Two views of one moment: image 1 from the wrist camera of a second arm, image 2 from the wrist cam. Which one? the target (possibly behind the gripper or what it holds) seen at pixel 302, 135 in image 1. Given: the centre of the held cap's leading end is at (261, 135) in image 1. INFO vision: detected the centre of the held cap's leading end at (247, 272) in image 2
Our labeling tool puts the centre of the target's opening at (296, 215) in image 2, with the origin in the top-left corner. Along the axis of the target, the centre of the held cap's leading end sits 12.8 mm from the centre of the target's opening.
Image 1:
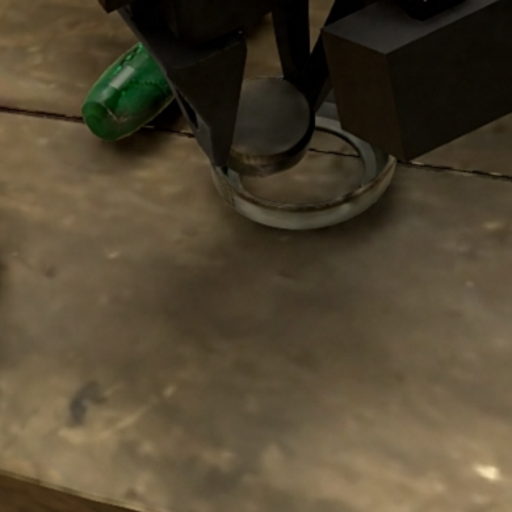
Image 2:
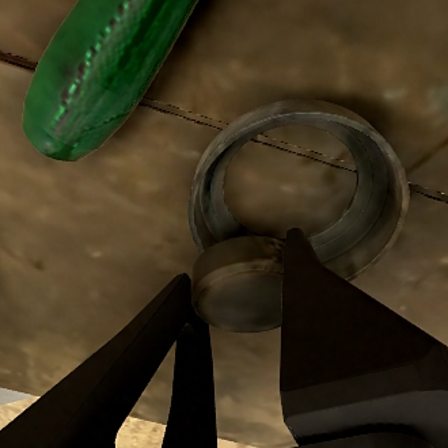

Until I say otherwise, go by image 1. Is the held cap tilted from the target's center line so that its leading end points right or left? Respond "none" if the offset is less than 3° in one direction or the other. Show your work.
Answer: Leading end at (261, 135)
10 mm back along its center line: (263, 118)
If it were straight, that would be at (260, 112)
The difference has a component of 2.5 px right
At about 3.28 px/mm, that's 2.5 / 3.28 = 0.8 mm
Its tail end leans asin(0.8 / 10) = 5° that way, so its leading end points left
So: Left

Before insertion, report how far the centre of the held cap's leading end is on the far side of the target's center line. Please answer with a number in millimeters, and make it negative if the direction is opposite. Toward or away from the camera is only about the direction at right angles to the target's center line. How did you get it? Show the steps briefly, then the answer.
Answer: Image 1: leading end at (261, 135), target at (302, 135)
Image 2: leading end at (247, 272), target at (296, 215)
Let g be the gap along the axis, d the offset away from image 1's camera, and s the offset to the right in image 1
s ≈ -13.2 mm
In image 1 it looks 0.3 mm out along the axis: 0.71 g + 0.71 d + 0.02 s = 0.3
In image 2 it looks 12.3 mm out along the axis: 0.56 g - 0.77 d + 0.31 s = 12.3
Solving: g = 12.8 mm, d = -12.0 mm
So: -12.0

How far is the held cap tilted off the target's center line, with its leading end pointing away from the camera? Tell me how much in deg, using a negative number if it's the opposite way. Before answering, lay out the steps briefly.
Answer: If it were straight, the held cap would be seen about 45° from end-on
It's seen about 33° from end-on
Its tail end leans 45 - 33 = 12° towards the camera, so its leading end points away from the camera
So: 12
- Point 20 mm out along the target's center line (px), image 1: (304, 90)
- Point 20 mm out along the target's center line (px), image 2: (306, 258)
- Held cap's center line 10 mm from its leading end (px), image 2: (250, 301)
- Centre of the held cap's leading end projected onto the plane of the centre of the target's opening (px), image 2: (245, 244)
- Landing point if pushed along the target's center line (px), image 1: (261, 163)

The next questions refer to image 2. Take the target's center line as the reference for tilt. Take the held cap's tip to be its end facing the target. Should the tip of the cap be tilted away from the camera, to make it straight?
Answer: Yes

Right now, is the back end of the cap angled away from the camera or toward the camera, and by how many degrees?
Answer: Away from the camera, 13 degrees
